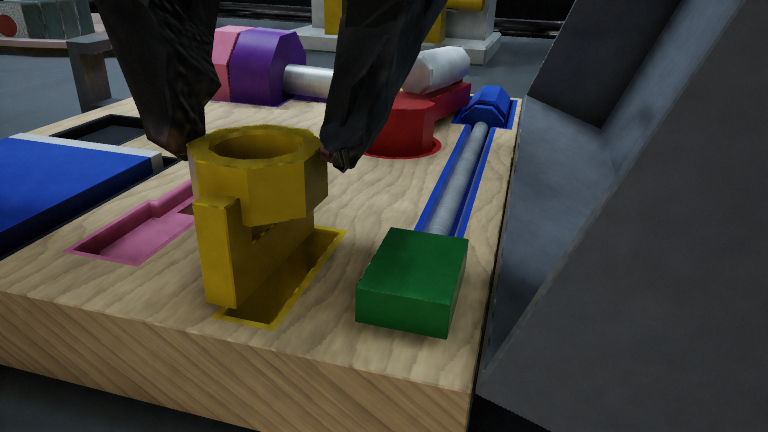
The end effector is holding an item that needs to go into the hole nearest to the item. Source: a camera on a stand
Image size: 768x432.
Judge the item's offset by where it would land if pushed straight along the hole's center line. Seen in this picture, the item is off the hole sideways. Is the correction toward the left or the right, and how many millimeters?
Toward the right, 5 mm

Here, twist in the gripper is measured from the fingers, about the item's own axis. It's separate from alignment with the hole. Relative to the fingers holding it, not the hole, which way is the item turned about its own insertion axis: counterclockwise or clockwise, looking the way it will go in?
Clockwise

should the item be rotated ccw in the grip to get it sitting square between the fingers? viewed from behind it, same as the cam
yes

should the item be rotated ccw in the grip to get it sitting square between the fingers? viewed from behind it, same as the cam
yes

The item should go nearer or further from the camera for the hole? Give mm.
Nearer, 2 mm.

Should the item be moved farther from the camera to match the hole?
No

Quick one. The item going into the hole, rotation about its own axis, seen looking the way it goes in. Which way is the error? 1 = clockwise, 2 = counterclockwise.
1

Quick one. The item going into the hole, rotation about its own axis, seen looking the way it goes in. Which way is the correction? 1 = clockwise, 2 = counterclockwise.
2

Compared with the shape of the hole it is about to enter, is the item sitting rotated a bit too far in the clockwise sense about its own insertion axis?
Yes
